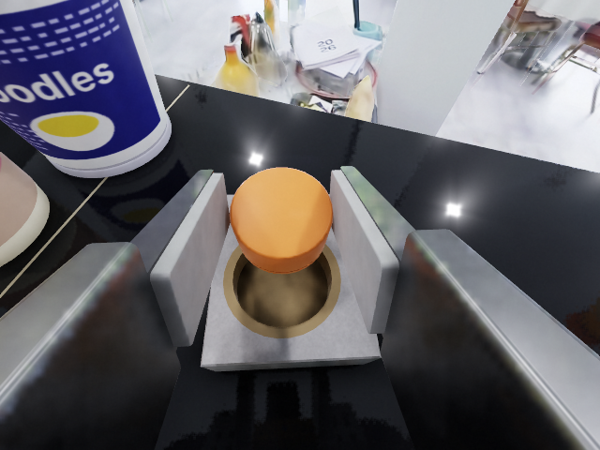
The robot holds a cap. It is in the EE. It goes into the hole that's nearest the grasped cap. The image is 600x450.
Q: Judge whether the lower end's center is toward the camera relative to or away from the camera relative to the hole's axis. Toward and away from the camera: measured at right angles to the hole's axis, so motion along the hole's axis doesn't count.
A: Away
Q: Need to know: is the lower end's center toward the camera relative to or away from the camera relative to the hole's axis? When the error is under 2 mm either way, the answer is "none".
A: Away
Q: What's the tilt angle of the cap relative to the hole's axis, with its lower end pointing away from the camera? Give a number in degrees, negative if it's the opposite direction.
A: +8.2
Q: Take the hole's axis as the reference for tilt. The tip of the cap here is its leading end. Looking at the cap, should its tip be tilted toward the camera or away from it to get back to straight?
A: toward
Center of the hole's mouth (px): [282, 275]
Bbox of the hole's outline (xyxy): [232, 233, 331, 327]
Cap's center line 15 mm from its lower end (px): [282, 212]
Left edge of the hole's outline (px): [232, 277]
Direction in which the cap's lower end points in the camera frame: [-0.05, 0.40, 0.92]
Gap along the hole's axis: 12.3 mm
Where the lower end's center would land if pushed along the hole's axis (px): [282, 246]
